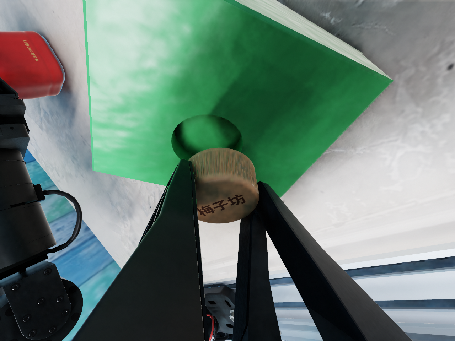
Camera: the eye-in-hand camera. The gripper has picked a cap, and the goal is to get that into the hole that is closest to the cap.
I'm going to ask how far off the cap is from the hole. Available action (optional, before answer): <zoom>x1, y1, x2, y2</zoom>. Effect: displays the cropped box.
<zoom>110, 60, 270, 220</zoom>
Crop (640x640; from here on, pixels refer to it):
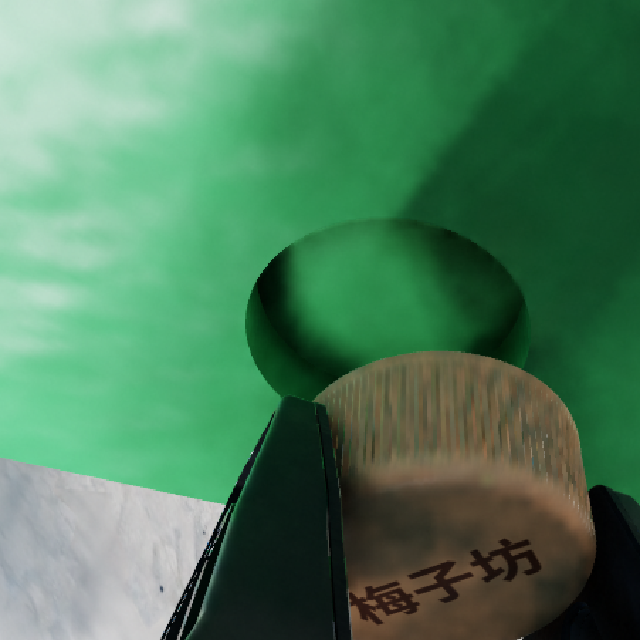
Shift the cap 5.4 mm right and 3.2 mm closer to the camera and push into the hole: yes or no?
No. That move goes the wrong way. Shift the cap 5.4 mm left and 3.2 mm closer to the camera. Then slide it straight in.
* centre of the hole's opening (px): x=389, y=340
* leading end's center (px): x=436, y=460
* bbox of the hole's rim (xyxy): [245, 218, 530, 437]
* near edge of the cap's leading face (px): x=442, y=349
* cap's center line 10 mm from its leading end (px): x=439, y=534
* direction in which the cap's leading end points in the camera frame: [-0.05, -0.71, 0.70]
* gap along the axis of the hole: 15.3 mm
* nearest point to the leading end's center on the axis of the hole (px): x=385, y=438
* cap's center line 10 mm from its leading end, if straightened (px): x=437, y=536
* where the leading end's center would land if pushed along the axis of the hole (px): x=436, y=362
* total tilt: 2 degrees
